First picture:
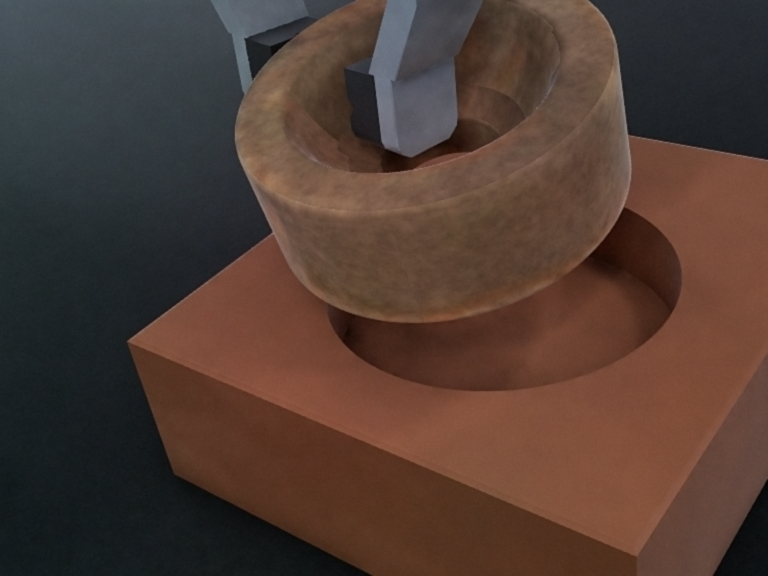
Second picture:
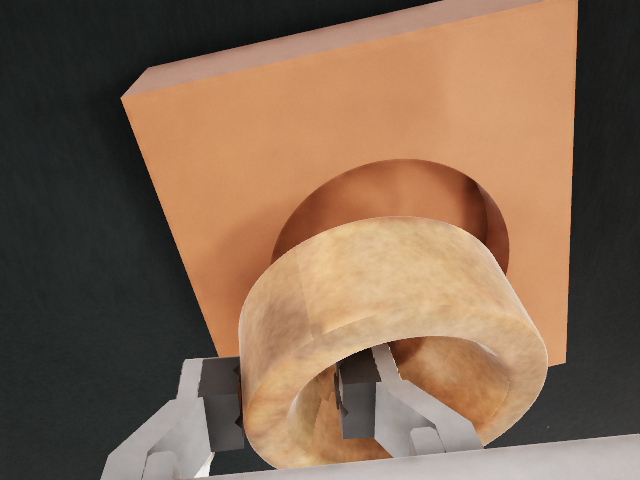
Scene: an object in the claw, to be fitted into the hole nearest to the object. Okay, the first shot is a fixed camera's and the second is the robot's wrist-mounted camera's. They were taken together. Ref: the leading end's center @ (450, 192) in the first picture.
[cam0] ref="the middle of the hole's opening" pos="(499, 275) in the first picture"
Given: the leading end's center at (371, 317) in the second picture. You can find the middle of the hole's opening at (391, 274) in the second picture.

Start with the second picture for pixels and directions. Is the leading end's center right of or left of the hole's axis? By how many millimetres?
10.4 mm left
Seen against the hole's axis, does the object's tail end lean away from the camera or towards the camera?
Away
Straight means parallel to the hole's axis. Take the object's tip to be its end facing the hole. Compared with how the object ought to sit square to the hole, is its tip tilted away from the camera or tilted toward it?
Toward it
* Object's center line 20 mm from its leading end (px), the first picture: (429, 120)
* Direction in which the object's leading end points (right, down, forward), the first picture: [0.26, 0.68, 0.69]
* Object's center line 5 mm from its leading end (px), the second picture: (375, 330)
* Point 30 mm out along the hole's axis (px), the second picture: (415, 331)
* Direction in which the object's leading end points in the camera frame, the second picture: [-0.16, -0.65, 0.75]
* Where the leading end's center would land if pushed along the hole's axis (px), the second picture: (360, 282)
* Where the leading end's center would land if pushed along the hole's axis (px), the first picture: (459, 265)
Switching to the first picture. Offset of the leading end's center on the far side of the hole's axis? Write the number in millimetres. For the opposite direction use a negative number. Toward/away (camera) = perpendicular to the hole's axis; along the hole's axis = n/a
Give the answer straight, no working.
+5.8
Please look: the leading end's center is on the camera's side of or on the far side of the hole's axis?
Far side
